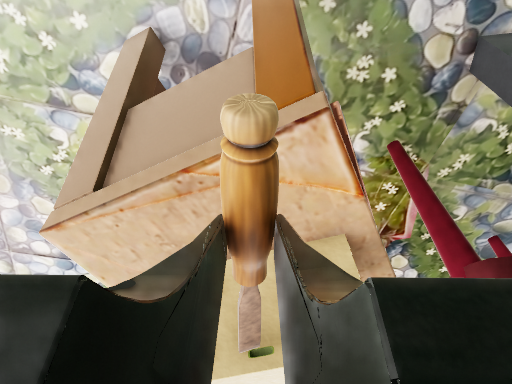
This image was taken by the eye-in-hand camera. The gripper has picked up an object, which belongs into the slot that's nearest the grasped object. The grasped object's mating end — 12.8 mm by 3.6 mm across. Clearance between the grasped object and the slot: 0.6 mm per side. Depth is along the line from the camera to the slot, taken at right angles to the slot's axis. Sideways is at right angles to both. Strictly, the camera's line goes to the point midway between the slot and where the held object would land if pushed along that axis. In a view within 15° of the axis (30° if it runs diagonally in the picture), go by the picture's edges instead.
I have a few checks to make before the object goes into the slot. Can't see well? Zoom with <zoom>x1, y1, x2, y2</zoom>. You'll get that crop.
<zoom>190, 284, 290, 384</zoom>
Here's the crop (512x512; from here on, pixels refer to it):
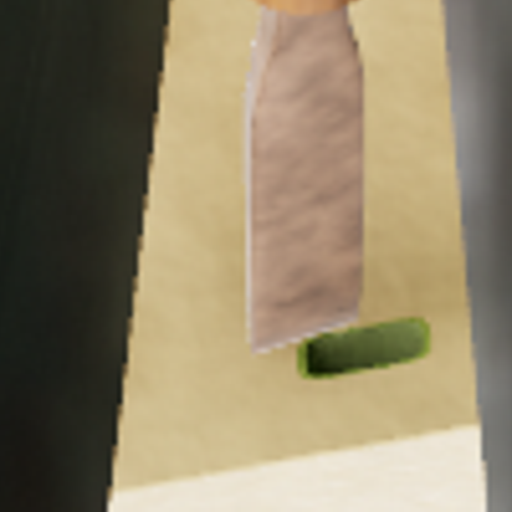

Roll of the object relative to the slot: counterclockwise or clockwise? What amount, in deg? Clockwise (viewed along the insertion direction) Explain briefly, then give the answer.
Across its leading end, its midline runs from (251, 353) to (358, 318)
Matched to the slot, that would run from (248, 339) to (361, 333)
So it's rolled about 16° counterclockwise
Final answer: 16° counterclockwise

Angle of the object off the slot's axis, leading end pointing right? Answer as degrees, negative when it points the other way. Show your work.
Leading end at (305, 336)
50 mm back along its center line: (307, 82)
If it were straight, that would be at (167, 96)
The difference has a component of 128.6 px right
At about 10.58 px/mm, that's 128.6 / 10.58 = 12.2 mm
Its tail end leans asin(12.2 / 50) = 14° that way, so its leading end points left
Final answer: -14

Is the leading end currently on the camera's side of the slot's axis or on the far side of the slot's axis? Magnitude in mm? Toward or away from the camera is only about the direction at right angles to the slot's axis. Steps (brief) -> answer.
Leading end at (305, 336), slot at (364, 348)
Gap along the axis ≈ 4.2 mm
Pushed straight in, it lands at (314, 352)
Its miss has a component of 23.9 px away from the camera
Scale that way ≈ 8.14 px/mm
Offset = 23.9 / 8.14 = 2.9 mm
Final answer: 2.9 mm to the far side

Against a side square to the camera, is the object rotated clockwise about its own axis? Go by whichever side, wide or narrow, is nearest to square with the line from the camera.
no
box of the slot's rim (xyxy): [305, 321, 423, 376]
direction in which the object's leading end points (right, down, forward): [-0.02, 0.77, 0.64]
